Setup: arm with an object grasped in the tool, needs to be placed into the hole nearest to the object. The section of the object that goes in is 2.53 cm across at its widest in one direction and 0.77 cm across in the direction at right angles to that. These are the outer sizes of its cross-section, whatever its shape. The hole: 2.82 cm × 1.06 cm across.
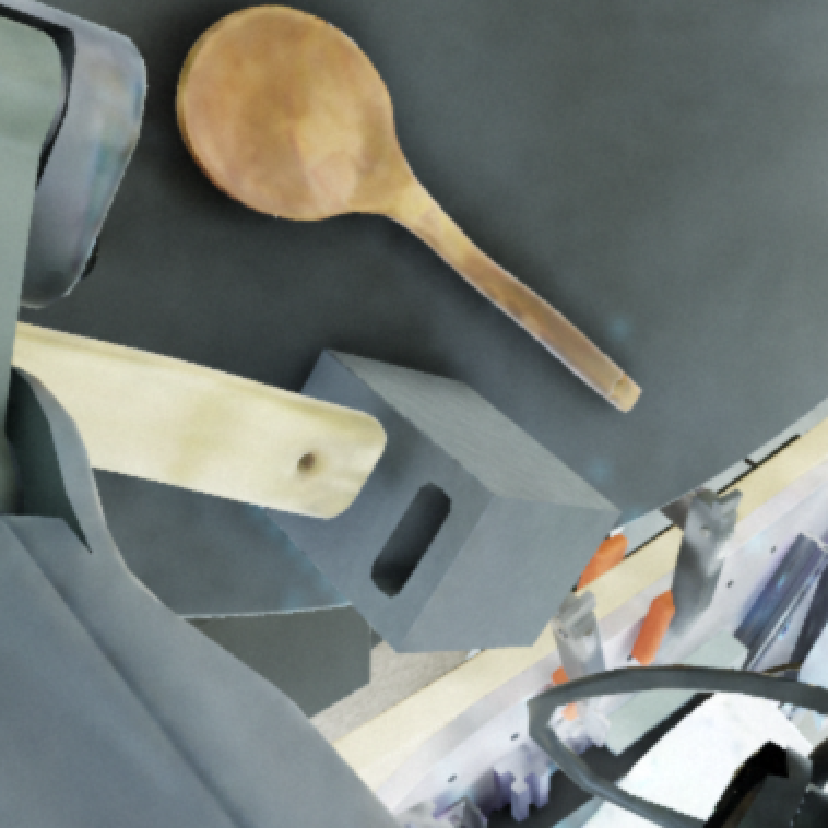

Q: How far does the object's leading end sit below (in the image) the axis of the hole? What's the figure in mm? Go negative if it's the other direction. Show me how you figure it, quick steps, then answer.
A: Leading end at (363, 470), hole at (410, 540)
Gap along the axis ≈ 15.1 mm
Pushed straight in, it lands at (406, 476)
Its miss has a component of 63.2 px up in the image
Scale that way ≈ 4.49 px/mm
Offset = 63.2 / 4.49 = 14.1 mm
Answer: -14.1

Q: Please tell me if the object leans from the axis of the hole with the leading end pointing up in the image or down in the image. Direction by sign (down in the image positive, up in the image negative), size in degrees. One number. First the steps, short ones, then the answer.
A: Leading end at (363, 470)
50 mm back along its center line: (176, 430)
If it were straight, that would be at (185, 447)
The difference has a component of 16.2 px up in the image
At about 5.38 px/mm, that's 16.2 / 5.38 = 3.0 mm
Its rear end leans asin(3.0 / 50) = 3° that way, so its leading end points down in the image
Answer: 3

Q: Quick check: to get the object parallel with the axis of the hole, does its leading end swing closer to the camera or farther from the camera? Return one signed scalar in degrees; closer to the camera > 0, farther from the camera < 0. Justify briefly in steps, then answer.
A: If it were straight, the object would be seen about 41° from end-on
It's seen about 45° from end-on
Its rear end leans 45 - 41 = 4° farther from the camera, so its leading end points closer to the camera
Answer: -4

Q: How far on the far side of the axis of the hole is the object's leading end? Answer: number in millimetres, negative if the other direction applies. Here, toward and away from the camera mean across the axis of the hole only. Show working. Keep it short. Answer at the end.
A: Leading end at (363, 470), hole at (410, 540)
Gap along the axis ≈ 15.1 mm
Pushed straight in, it lands at (406, 476)
Its miss has a component of 10.1 px farther from the camera
Scale that way ≈ 3.48 px/mm
Offset = 10.1 / 3.48 = 2.9 mm
Answer: 2.9
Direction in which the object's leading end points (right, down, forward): [0.82, 0.15, 0.55]
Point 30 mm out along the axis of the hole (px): (319, 534)
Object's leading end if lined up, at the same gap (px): (366, 537)
